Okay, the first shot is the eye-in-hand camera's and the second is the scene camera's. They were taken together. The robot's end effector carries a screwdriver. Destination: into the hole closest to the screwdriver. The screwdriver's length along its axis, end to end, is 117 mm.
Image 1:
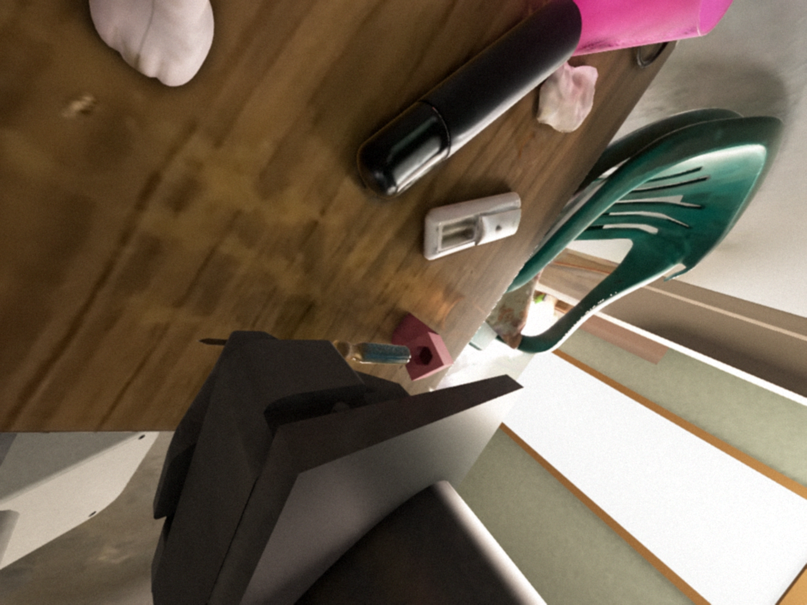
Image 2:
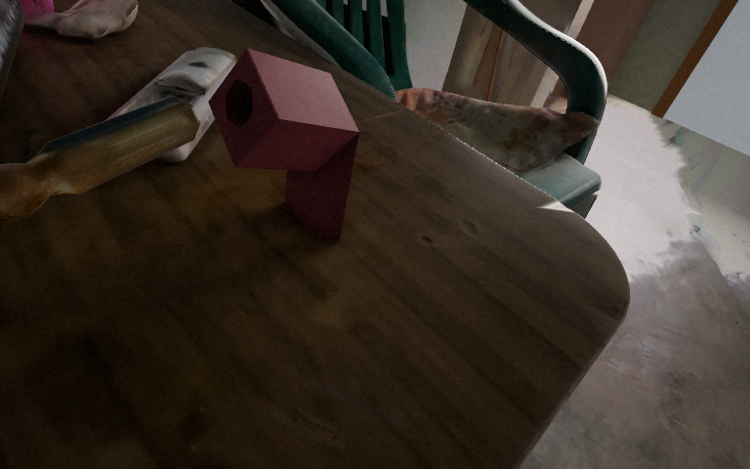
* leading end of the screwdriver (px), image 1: (406, 355)
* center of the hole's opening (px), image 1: (422, 355)
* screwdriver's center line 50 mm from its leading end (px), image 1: (342, 351)
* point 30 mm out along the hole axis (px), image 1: (408, 355)
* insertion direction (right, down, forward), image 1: [0.36, 0.18, 0.91]
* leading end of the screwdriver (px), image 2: (190, 115)
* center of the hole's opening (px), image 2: (238, 103)
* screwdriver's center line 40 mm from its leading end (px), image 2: (55, 172)
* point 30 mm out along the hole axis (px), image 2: (147, 87)
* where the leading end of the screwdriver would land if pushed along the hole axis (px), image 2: (240, 122)
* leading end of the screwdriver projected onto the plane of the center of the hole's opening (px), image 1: (414, 355)

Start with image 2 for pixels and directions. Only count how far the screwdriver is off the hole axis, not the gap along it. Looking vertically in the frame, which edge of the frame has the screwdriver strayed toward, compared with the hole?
The bottom edge

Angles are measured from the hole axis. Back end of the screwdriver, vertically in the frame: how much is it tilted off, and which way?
27°, down

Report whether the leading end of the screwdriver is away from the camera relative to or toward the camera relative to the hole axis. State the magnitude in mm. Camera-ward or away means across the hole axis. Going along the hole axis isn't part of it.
toward, 1.6 mm
